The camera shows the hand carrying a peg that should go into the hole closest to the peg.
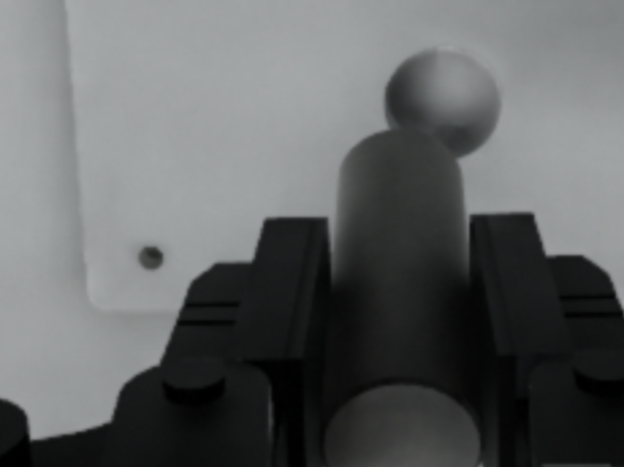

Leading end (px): (400, 182)
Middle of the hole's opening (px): (442, 104)
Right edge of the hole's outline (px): (501, 104)
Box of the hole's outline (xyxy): [385, 47, 500, 159]
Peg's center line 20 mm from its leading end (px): (400, 271)
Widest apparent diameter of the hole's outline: 116 px
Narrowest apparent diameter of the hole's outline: 111 px
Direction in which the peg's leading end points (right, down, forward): [0.00, -0.40, 0.92]
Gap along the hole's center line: 29 mm
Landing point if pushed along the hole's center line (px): (403, 116)
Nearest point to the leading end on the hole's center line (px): (446, 168)

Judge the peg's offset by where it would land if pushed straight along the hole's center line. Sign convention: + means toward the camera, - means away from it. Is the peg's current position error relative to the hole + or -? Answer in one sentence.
The error is -.

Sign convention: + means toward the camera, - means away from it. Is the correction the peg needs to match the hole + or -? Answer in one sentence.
The correction is +.

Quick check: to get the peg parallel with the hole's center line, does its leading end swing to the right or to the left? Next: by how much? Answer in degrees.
1.1 degrees right

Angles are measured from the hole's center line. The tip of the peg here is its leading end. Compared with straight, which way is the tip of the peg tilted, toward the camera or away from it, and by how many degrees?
Toward the camera, 11.6°

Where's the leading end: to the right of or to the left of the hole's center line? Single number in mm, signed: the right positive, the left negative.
-6

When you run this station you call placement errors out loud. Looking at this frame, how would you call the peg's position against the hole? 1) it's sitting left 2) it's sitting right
1
